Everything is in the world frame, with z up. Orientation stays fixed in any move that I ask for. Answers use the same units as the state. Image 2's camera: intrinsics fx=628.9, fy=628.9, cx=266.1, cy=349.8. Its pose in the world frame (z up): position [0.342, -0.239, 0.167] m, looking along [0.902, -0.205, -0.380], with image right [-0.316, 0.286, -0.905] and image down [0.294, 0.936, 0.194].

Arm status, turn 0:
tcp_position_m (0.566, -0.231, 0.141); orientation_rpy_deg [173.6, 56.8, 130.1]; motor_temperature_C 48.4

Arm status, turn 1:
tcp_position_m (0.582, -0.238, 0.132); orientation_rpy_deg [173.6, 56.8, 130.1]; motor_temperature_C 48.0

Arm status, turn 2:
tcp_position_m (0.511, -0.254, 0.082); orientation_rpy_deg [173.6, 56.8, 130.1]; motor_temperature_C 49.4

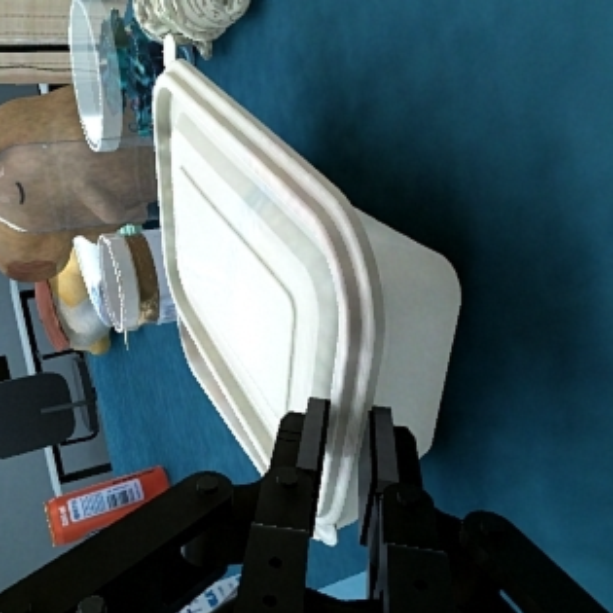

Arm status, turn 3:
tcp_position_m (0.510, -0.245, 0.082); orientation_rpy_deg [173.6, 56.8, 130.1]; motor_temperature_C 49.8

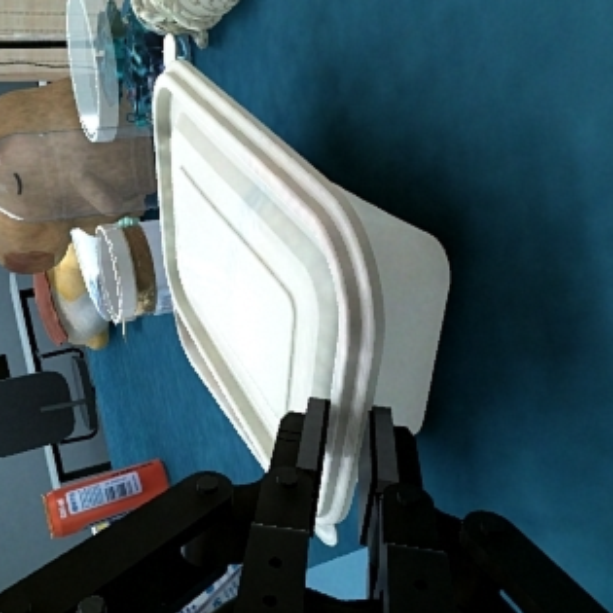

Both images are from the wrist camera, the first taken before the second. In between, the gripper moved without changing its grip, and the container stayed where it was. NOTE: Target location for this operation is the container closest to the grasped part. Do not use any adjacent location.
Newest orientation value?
[173.6, 56.8, 130.1]
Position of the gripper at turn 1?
(0.582, -0.238, 0.132)
